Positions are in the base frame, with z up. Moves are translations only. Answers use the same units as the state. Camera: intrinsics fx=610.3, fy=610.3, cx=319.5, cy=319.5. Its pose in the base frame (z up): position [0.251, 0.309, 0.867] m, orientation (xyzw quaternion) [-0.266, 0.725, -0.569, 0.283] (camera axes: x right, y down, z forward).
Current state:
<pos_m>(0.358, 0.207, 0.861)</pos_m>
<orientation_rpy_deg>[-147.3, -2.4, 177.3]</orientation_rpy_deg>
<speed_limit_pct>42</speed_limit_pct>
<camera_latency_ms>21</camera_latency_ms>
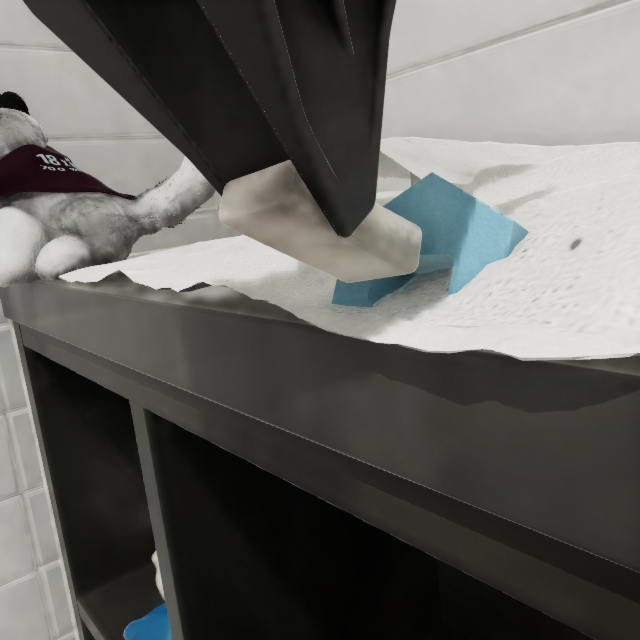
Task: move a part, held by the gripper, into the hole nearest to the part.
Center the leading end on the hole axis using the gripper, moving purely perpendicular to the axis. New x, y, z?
(0.358, 0.208, 0.858)
